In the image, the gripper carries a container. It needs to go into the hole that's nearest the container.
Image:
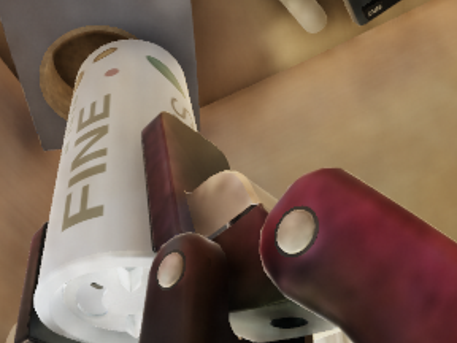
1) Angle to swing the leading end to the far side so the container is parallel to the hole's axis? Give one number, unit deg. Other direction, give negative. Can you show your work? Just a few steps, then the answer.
If it were straight, the container would be seen about 31° from end-on
It's seen about 30° from end-on
Its back end leans 31 - 30 = 1° to the near side, so its leading end points to the far side
Answer: -1

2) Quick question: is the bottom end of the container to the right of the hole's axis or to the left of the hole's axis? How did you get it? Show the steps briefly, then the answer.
Leading end at (130, 87), hole at (99, 81)
Gap along the axis ≈ 2.3 mm
Pushed straight in, it lands at (130, 84)
Its miss has a component of 31.4 px right
Scale that way ≈ 2.68 px/mm
Offset = 31.4 / 2.68 = 11.7 mm
Answer: Right
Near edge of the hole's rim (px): (99, 30)
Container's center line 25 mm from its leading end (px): (131, 126)
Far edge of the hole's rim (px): (98, 125)
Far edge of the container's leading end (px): (128, 131)
